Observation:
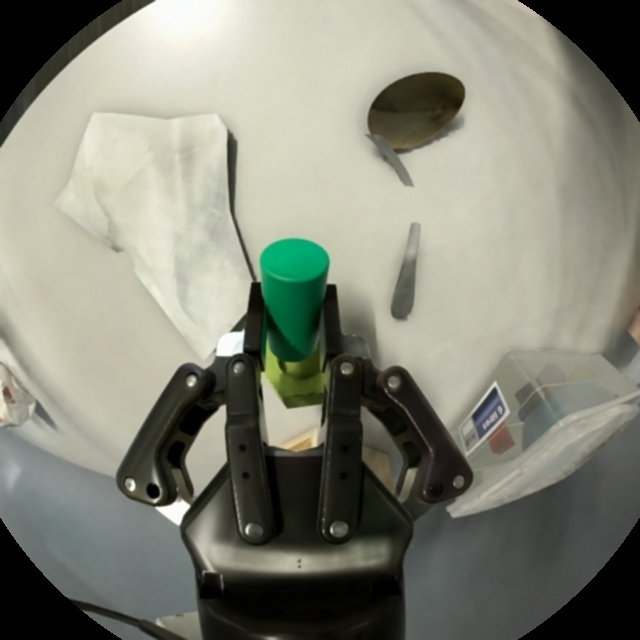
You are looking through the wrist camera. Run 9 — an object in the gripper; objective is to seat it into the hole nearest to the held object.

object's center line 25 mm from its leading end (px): (293, 314)
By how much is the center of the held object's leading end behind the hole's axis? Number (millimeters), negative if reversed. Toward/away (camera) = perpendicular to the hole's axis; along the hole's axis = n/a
-1.1
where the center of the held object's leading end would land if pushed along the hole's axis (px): (295, 358)
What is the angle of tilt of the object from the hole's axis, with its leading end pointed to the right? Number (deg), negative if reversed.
-6
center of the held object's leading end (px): (292, 341)
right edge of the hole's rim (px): (326, 351)
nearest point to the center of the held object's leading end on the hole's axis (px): (299, 339)
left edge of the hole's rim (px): (276, 359)
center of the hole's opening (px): (301, 355)
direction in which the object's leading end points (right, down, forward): [-0.09, 0.62, 0.78]
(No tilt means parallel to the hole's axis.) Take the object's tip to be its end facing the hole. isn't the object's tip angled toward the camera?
yes
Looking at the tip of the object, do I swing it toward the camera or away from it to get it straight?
Away
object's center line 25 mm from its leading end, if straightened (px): (288, 317)
